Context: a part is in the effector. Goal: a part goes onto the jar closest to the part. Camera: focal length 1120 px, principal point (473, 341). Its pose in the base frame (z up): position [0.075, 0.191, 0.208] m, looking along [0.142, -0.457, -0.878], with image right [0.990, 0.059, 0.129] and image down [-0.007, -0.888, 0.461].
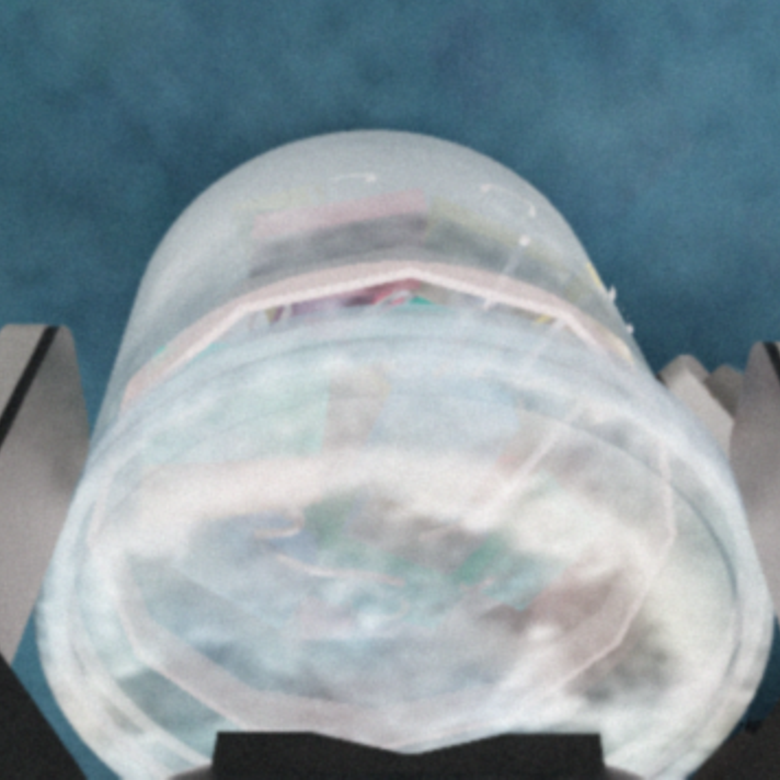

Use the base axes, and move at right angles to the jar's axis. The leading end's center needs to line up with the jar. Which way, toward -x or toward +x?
-x
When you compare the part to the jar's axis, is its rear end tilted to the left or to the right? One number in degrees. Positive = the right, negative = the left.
-6
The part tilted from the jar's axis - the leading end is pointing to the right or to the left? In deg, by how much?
right, 6 degrees
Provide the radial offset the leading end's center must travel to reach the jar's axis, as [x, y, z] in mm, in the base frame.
[-1.8, -0.7, 0.0]
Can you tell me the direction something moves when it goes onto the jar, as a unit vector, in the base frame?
[0.00, 0.00, -1.00]
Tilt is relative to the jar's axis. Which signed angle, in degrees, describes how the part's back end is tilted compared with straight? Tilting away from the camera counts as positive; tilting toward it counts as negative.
+6°
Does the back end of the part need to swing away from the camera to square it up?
No
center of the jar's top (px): (392, 539)
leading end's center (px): (410, 595)
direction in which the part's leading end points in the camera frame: [-0.03, -0.56, 0.83]
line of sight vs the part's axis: 47 degrees
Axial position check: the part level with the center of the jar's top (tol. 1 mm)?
no
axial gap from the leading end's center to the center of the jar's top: 14.4 mm
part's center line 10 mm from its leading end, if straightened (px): (416, 642)
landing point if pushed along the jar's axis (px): (403, 535)
